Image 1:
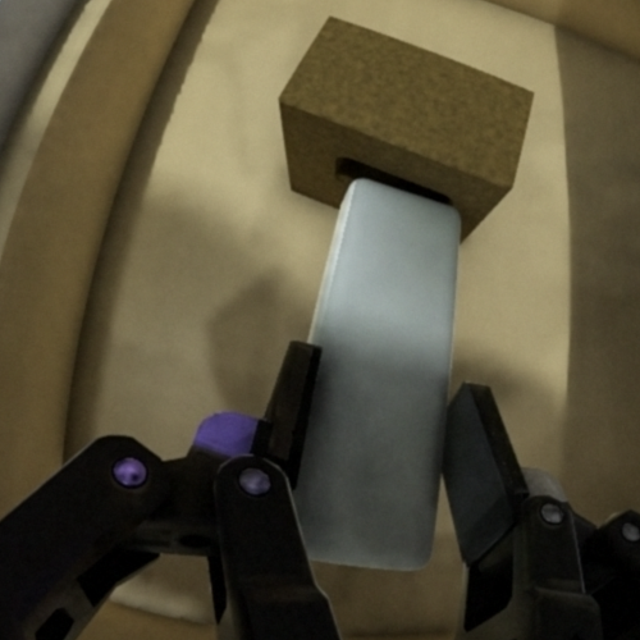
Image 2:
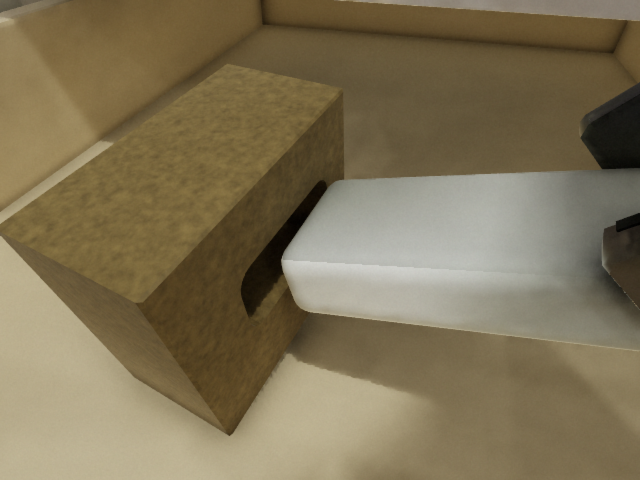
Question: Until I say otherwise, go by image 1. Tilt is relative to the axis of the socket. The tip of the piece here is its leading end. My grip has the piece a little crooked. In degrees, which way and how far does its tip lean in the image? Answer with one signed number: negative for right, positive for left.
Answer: 9°

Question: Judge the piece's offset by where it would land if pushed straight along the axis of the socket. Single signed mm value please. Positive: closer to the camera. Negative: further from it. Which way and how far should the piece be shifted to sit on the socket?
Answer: -0.9

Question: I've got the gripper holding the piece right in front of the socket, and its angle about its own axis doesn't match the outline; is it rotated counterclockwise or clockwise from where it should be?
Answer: It's rotated 7° clockwise from where it should be.

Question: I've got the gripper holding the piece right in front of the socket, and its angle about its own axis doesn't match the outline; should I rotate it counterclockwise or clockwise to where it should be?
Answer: Rotate it 7° counterclockwise.

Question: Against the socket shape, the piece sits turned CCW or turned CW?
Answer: CW

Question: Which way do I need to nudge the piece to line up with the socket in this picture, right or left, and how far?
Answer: Left, 5.1 mm

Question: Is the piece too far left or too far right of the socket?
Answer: right

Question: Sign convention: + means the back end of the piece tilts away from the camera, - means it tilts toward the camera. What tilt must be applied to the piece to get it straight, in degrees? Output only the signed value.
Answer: +15
